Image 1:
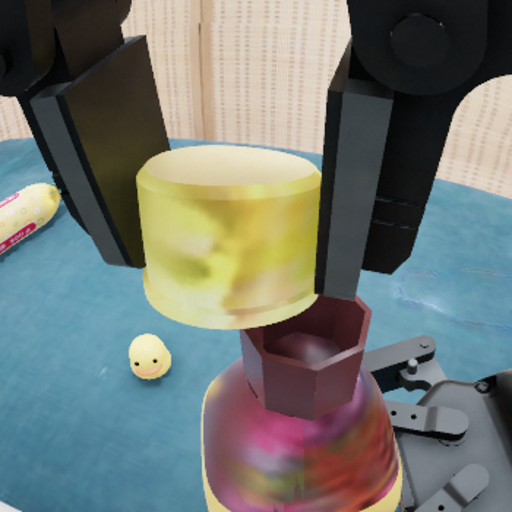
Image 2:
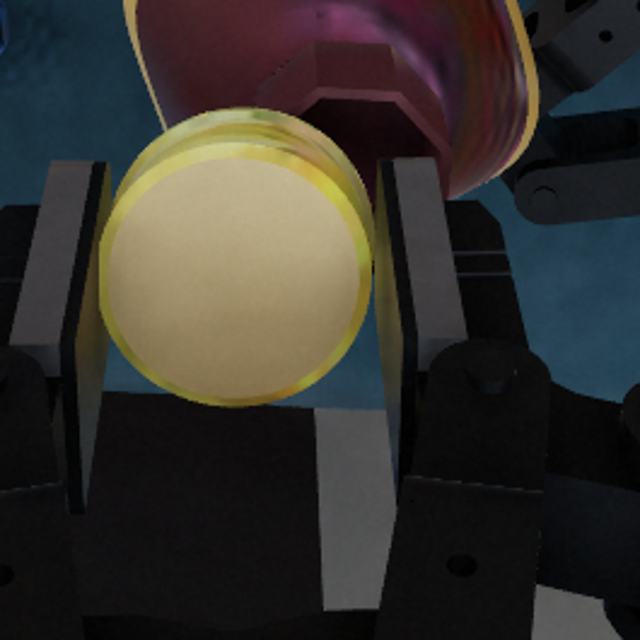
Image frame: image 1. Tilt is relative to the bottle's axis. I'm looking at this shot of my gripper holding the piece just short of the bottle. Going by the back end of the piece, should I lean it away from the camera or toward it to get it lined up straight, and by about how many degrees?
Toward the camera, 12°

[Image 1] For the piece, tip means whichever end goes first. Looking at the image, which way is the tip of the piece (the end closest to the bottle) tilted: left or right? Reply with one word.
left

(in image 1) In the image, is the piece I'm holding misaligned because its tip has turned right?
No

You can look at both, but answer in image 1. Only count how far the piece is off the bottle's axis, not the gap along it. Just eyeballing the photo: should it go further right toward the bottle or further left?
It should go further right.

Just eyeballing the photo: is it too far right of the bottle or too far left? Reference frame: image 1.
It's too far left.
